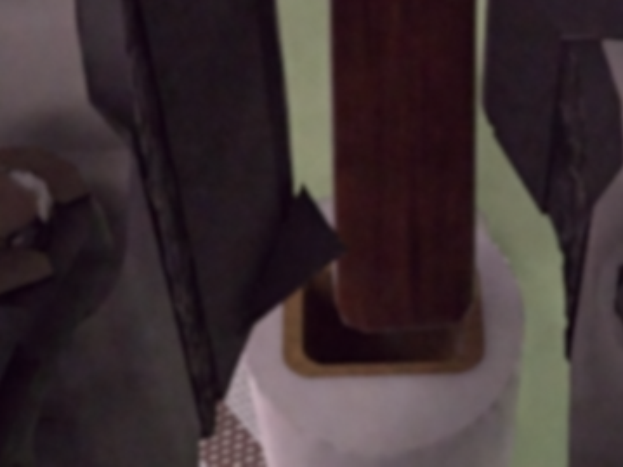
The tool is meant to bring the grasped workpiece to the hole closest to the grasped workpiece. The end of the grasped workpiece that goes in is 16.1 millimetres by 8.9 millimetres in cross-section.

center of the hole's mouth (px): [382, 315]
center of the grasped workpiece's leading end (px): [404, 303]
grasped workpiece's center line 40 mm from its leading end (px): [401, 63]
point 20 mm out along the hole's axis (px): [378, 234]
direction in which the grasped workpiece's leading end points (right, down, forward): [0.03, 0.74, 0.67]
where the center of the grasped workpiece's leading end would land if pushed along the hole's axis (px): [405, 352]
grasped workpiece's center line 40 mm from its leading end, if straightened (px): [399, 108]
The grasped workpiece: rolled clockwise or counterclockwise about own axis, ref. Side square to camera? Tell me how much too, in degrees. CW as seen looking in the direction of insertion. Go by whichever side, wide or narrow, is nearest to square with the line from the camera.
counterclockwise, 4 degrees
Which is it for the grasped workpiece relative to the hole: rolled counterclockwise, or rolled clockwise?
counterclockwise
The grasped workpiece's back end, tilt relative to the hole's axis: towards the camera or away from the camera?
away
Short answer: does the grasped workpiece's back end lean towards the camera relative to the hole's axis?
no
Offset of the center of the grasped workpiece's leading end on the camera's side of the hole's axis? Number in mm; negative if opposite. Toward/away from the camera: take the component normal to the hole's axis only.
+5.1
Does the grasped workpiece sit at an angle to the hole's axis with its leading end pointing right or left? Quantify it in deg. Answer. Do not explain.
left, 1 degree
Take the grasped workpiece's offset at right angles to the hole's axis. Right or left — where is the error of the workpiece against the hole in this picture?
Right
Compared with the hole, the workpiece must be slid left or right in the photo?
Left
